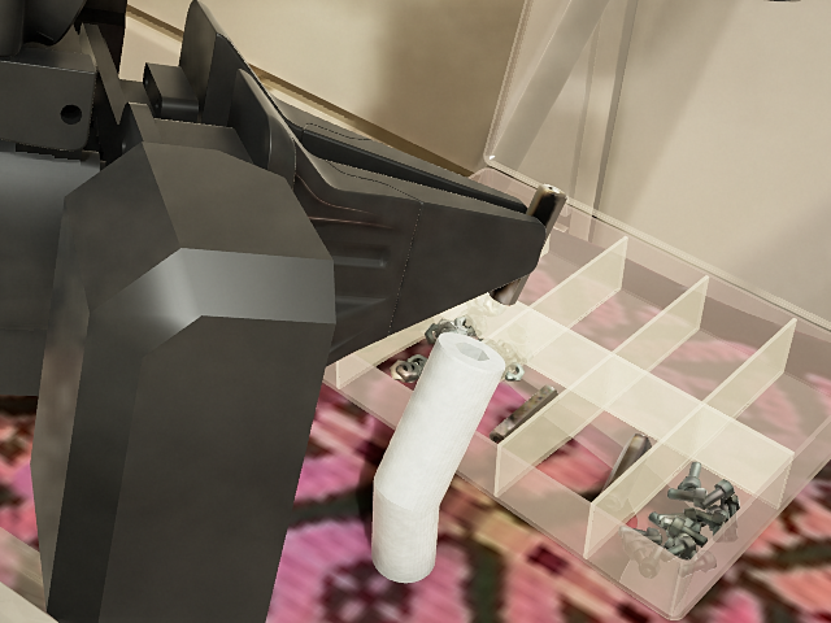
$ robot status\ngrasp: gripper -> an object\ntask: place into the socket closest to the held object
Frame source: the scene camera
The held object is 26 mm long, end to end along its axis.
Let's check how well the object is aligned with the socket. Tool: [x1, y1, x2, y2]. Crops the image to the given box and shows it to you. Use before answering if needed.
[360, 120, 640, 400]
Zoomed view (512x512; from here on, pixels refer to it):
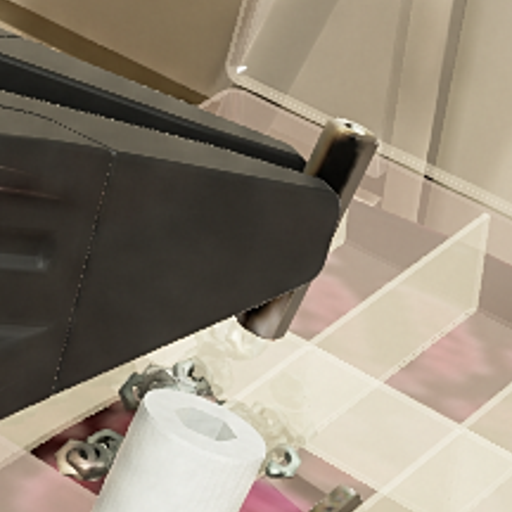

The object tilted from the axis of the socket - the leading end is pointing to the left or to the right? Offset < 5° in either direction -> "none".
none

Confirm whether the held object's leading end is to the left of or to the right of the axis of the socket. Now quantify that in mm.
Right, 0.8 mm

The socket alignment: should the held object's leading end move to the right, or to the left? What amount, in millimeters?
Left, 0.8 mm

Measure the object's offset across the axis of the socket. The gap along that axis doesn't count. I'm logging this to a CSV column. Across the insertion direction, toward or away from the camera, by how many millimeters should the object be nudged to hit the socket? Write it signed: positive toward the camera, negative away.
3.3

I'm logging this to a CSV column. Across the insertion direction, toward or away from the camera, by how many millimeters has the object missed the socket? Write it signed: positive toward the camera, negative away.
-3.3

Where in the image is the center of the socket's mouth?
(205, 424)

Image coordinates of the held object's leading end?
(257, 328)

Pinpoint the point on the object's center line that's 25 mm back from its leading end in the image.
(351, 137)

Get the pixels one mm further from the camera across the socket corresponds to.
3.1

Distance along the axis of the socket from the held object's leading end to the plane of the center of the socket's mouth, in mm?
12.1 mm

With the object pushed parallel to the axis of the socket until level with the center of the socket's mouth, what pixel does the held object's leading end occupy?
(215, 417)
